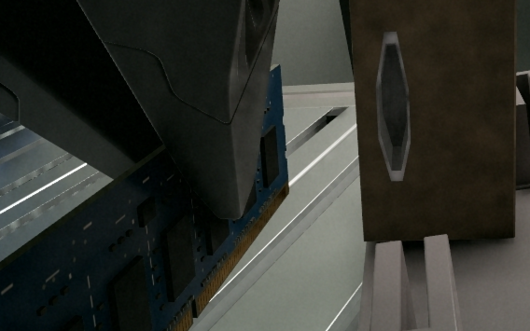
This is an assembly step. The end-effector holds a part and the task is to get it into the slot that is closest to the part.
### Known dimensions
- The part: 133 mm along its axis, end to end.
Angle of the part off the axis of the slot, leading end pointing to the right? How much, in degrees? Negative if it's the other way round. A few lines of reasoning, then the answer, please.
Leading end at [282, 129]
50 mm back along its center line: [194, 220]
If it were straight, that would be at [233, 233]
The difference has a component of 41.4 px to the left
At about 6.27 px/mm, that's 41.4 / 6.27 = 6.6 mm
Its back end leans asin(6.6 / 50) = 8° that way, so its leading end points to the right
=> +8
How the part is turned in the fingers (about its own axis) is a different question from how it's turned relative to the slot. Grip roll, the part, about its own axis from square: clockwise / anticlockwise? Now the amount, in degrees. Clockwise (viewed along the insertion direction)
1 degree clockwise
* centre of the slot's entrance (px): [393, 108]
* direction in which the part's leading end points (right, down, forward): [0.19, -0.26, 0.95]
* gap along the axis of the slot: 22.6 mm
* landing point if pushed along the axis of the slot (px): [296, 99]
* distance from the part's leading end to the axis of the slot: 24.4 mm
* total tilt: 8 degrees
